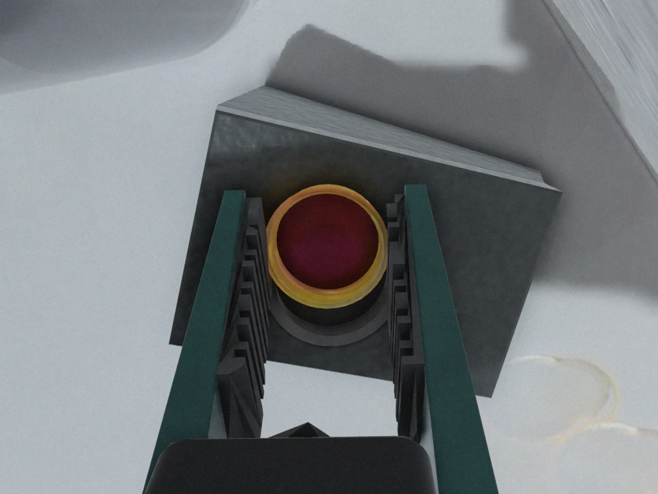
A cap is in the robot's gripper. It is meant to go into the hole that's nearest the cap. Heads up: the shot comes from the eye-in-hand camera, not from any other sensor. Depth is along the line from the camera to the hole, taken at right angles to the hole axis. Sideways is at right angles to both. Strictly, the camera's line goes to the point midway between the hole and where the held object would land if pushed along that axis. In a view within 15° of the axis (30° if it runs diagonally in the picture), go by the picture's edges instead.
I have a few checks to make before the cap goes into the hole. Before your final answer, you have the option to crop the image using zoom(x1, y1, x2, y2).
zoom(190, 50, 540, 400)
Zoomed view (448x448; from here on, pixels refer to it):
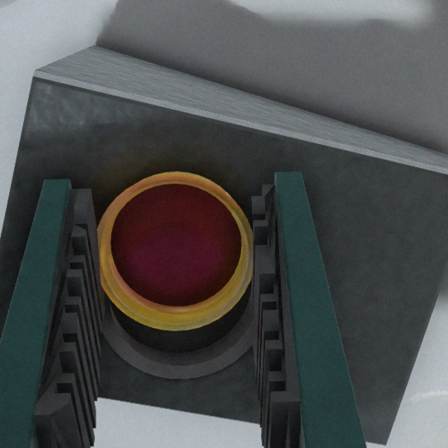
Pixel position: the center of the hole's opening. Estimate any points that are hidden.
(185, 297)
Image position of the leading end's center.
(176, 240)
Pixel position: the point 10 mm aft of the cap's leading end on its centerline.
(174, 254)
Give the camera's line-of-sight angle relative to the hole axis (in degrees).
22
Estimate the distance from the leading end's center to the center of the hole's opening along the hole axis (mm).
4.0
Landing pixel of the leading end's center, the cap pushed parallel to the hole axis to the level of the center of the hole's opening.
(173, 233)
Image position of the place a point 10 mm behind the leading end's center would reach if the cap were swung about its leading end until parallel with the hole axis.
(184, 257)
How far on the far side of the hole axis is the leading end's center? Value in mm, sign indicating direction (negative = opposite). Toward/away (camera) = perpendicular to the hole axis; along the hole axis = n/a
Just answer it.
-12.2
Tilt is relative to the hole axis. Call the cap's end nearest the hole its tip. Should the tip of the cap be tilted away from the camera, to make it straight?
No
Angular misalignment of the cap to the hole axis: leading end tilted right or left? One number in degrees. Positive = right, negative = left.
8
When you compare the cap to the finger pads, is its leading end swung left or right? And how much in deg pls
0°
